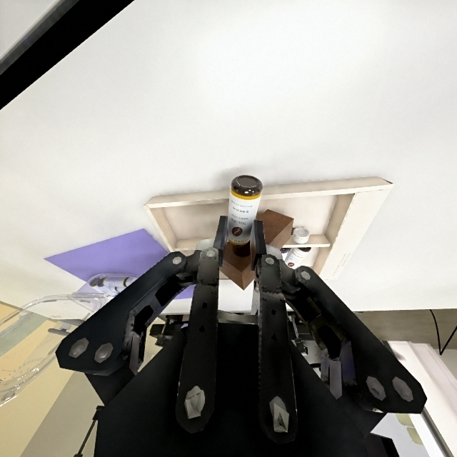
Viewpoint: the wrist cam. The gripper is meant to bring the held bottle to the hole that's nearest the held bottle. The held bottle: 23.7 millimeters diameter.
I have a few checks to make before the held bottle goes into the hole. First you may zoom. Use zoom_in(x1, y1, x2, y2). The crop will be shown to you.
zoom_in(170, 130, 320, 280)
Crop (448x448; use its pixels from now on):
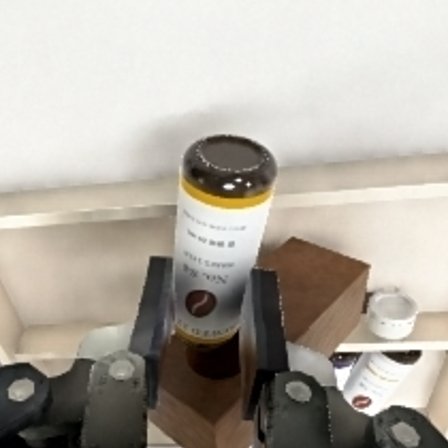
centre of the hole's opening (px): (218, 352)
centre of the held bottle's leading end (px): (202, 333)
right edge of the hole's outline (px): (252, 348)
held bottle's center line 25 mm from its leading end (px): (210, 283)
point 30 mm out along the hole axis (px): (212, 288)
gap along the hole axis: 9 mm
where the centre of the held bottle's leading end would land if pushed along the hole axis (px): (204, 349)
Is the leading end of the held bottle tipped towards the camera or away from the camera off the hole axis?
away
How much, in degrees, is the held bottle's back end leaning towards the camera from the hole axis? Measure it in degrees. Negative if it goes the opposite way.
+7
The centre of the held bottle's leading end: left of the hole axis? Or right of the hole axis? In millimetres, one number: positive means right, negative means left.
-5
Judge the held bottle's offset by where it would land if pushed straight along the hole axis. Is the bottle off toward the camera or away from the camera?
away from the camera
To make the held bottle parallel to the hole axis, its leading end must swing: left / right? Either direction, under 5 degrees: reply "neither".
right
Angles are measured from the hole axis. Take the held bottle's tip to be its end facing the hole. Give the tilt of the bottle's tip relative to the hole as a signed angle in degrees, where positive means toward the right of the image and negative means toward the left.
-10°
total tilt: 12 degrees
